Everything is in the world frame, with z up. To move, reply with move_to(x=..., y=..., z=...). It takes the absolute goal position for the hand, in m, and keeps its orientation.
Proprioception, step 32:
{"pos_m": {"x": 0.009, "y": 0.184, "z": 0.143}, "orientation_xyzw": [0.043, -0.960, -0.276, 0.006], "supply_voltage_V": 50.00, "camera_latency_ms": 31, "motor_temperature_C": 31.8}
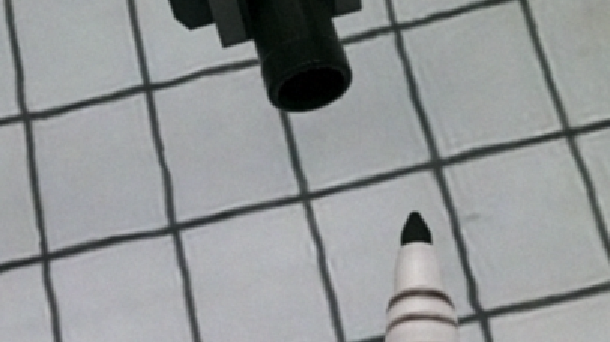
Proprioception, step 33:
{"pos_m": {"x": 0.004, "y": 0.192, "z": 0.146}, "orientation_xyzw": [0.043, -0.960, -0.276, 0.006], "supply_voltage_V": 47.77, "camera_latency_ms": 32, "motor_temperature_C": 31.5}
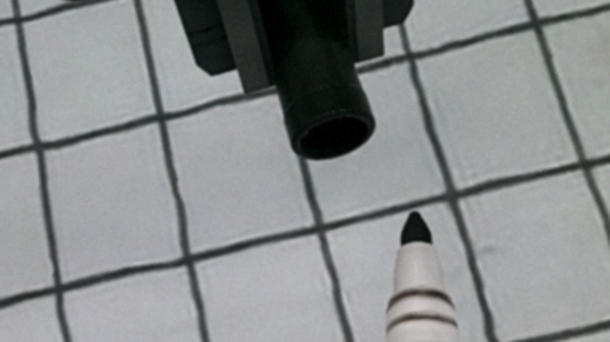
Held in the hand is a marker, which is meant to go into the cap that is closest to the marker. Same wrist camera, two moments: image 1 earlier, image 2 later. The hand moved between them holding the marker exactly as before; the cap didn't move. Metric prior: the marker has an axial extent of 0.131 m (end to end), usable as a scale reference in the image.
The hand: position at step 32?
{"x": 0.009, "y": 0.184, "z": 0.143}
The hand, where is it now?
{"x": 0.004, "y": 0.192, "z": 0.146}
